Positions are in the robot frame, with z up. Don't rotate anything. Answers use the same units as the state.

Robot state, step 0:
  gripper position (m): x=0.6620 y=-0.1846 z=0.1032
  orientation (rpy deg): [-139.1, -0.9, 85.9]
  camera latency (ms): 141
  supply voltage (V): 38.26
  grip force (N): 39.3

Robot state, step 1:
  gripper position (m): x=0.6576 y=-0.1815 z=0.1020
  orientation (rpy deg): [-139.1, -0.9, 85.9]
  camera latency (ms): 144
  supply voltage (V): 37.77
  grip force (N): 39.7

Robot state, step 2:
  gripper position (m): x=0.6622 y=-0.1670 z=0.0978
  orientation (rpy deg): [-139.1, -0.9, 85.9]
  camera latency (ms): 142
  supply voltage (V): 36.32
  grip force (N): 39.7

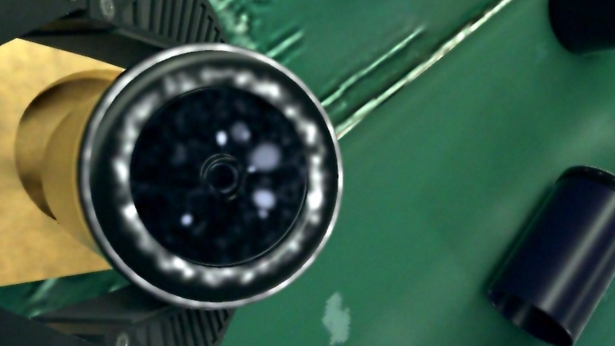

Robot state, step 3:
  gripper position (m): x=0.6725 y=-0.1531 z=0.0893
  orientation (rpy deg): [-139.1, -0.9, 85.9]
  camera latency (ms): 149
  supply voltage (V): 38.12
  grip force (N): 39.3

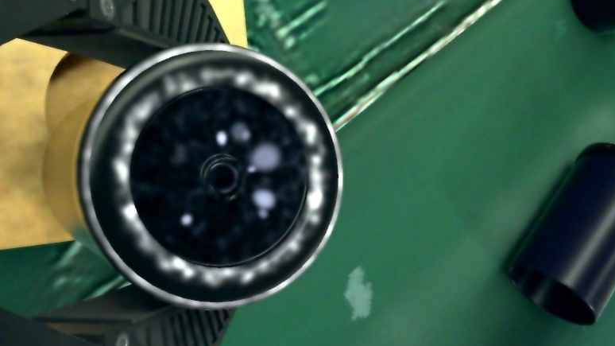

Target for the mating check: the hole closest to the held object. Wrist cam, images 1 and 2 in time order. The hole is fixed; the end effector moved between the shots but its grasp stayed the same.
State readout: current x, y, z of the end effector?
x=0.6725 y=-0.1531 z=0.0893
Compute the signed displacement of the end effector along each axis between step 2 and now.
x=0.0103 y=0.0139 z=-0.0085
